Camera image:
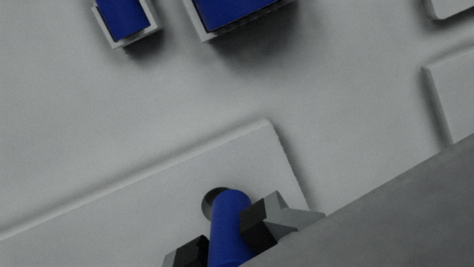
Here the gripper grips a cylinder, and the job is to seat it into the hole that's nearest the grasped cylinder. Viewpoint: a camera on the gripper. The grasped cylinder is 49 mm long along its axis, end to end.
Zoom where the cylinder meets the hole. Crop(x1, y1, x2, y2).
crop(140, 117, 290, 267)
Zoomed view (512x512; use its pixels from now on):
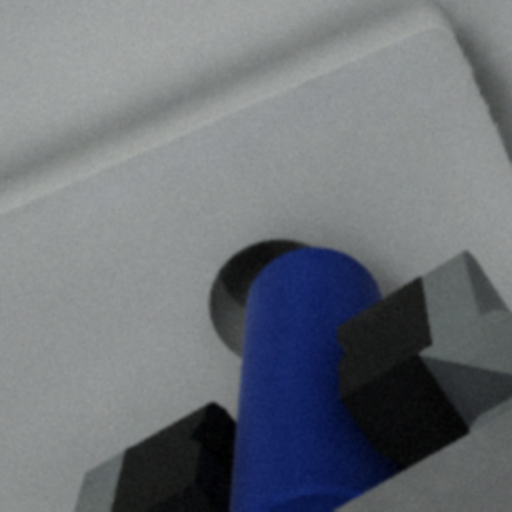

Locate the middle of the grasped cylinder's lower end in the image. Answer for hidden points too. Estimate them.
(314, 309)

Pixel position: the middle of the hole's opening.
(280, 305)

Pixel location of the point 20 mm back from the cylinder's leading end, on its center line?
(316, 396)

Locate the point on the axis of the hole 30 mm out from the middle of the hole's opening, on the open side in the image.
(274, 437)

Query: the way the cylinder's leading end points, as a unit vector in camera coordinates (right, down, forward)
[-0.02, -0.27, 0.96]

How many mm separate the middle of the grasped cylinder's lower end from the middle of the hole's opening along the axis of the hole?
6.3 mm

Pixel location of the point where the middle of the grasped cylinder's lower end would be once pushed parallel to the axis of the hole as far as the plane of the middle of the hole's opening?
(314, 285)

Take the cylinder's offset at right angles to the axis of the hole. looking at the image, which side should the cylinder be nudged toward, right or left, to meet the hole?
left

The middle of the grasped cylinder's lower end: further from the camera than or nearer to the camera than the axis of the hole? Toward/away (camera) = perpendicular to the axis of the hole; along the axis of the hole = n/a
Nearer

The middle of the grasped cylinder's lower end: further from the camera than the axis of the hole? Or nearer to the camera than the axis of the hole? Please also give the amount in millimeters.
2.7 mm nearer
